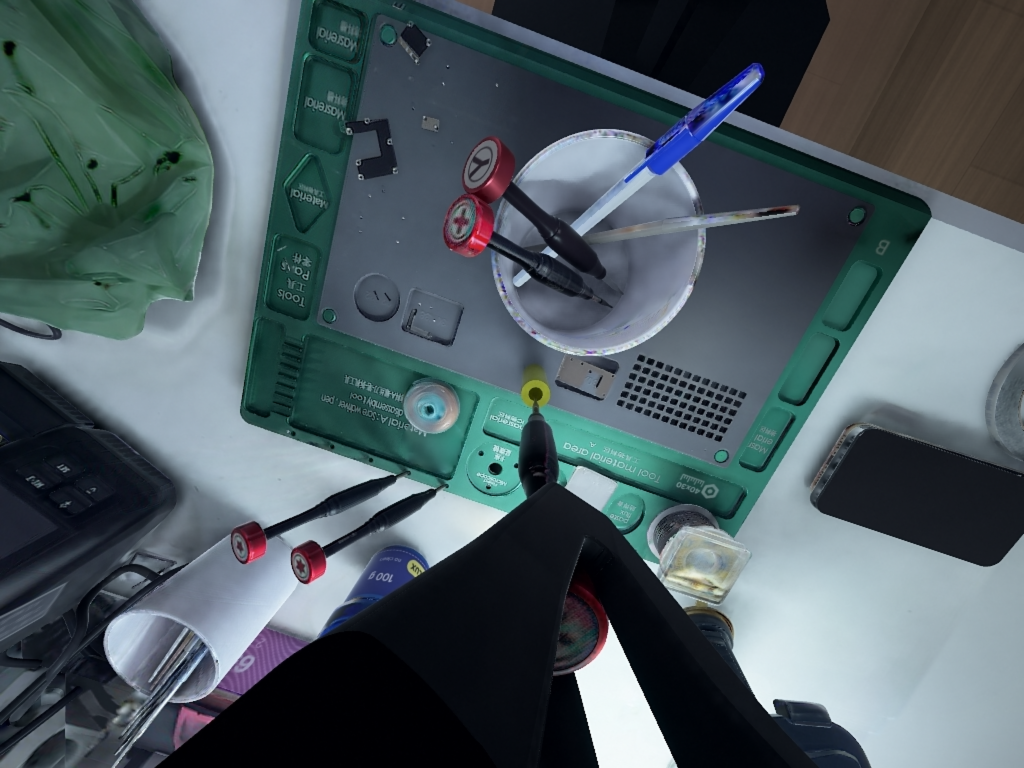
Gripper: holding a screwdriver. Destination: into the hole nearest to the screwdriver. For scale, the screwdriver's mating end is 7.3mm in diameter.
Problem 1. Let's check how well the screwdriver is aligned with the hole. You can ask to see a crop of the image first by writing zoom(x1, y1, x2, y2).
zoom(490, 330, 590, 430)
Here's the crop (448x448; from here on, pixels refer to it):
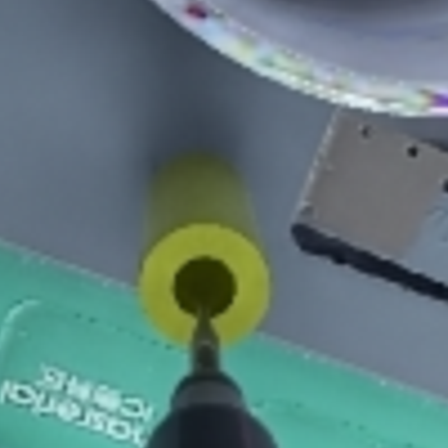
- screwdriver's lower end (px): [203, 308]
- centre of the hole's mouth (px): [204, 287]
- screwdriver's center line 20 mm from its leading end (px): [205, 357]
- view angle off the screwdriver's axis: 15.3°
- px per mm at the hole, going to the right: 8.1
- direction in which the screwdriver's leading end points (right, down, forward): [0.06, -0.22, 0.97]
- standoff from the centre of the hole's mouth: 3 mm
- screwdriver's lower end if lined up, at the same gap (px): [205, 294]
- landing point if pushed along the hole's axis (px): [202, 301]
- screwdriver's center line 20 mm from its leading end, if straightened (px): [206, 359]
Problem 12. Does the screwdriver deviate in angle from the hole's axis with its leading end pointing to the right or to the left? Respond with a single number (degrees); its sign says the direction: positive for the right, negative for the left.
0.3
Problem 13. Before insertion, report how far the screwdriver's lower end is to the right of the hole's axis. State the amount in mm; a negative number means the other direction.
0
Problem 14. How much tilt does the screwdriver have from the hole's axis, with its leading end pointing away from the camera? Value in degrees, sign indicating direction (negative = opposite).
0.7
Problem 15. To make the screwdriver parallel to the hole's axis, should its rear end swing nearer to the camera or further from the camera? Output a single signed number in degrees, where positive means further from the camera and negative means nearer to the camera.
0.7
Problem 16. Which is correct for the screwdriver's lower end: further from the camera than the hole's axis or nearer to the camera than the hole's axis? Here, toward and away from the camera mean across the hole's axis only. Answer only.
further
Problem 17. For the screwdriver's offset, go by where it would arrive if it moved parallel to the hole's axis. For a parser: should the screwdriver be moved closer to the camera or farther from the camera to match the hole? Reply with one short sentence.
It should be moved closer to the camera.
